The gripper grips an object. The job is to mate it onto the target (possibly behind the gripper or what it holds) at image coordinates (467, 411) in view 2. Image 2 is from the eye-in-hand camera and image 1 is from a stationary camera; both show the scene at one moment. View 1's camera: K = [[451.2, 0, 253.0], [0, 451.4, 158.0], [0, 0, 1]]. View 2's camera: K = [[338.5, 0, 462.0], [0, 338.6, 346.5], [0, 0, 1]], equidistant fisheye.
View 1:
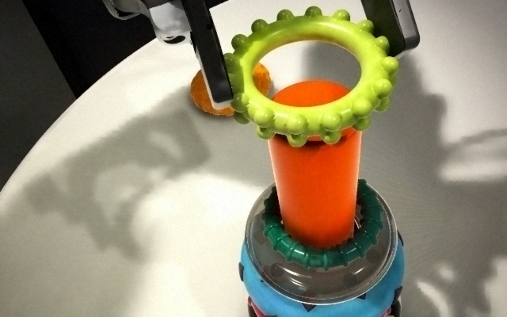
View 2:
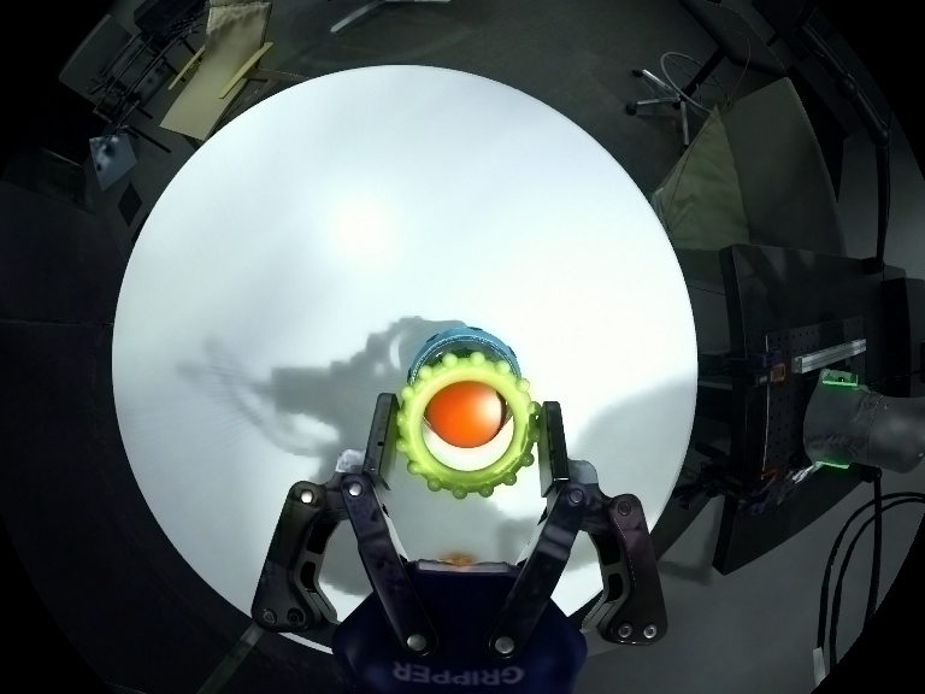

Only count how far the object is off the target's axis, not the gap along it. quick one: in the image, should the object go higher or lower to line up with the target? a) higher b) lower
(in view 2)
a
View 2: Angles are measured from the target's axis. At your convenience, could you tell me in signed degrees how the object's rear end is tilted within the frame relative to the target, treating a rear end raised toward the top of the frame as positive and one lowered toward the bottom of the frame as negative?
+4.6°
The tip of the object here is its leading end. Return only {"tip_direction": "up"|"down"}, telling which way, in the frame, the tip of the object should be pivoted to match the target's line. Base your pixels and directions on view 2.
{"tip_direction": "up"}
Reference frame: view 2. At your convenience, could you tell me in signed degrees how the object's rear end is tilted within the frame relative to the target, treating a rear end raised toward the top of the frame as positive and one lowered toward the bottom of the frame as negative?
+4.6°
